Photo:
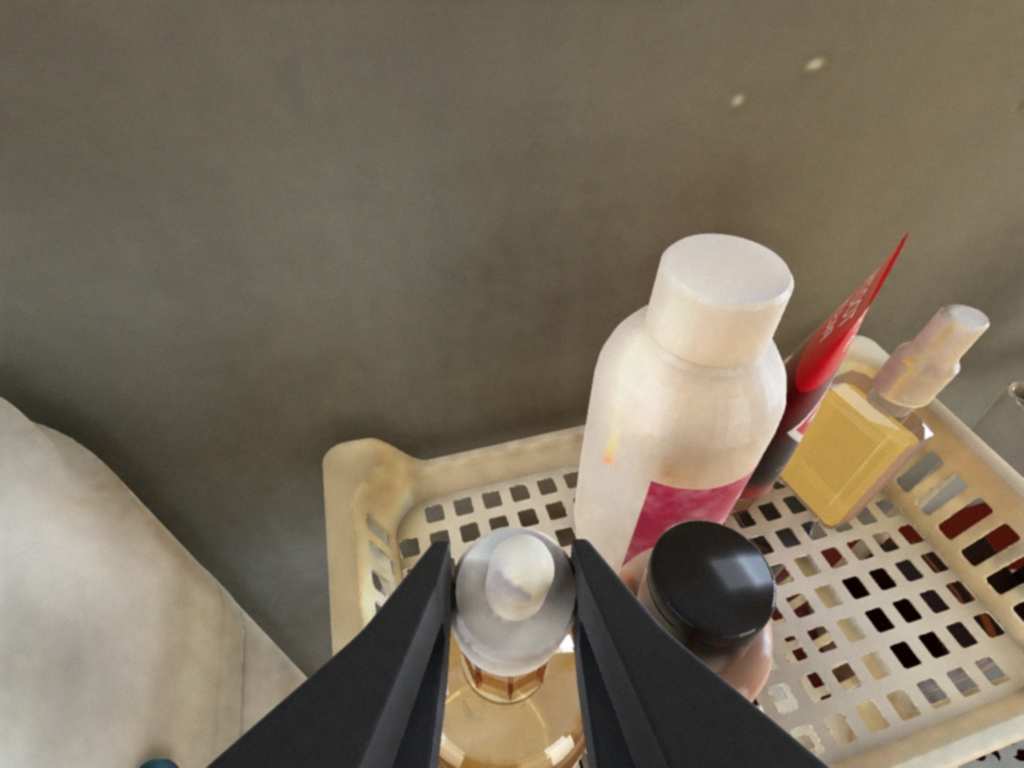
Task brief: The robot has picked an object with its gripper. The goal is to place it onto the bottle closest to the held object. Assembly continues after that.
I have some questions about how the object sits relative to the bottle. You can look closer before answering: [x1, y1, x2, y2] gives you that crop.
[370, 468, 670, 768]
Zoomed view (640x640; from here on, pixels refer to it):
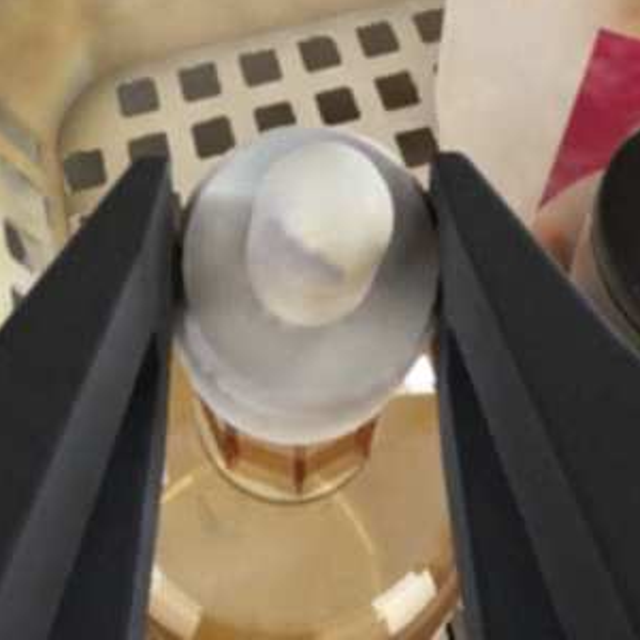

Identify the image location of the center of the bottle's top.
[291, 346]

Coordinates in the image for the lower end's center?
[297, 302]

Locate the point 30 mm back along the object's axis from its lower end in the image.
[299, 226]

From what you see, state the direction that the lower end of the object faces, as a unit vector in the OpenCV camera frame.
[-0.01, 0.54, 0.84]

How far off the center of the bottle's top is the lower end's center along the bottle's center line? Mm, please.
3.2 mm

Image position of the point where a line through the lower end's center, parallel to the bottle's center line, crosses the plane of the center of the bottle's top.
[297, 314]

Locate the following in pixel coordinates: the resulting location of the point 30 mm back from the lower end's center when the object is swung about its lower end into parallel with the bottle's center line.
[298, 156]

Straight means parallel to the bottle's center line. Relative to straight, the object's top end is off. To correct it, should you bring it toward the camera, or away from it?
away

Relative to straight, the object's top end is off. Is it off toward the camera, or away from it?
toward

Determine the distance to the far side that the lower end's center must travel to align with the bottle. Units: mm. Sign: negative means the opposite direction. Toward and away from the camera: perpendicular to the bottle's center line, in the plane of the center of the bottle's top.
-3.1
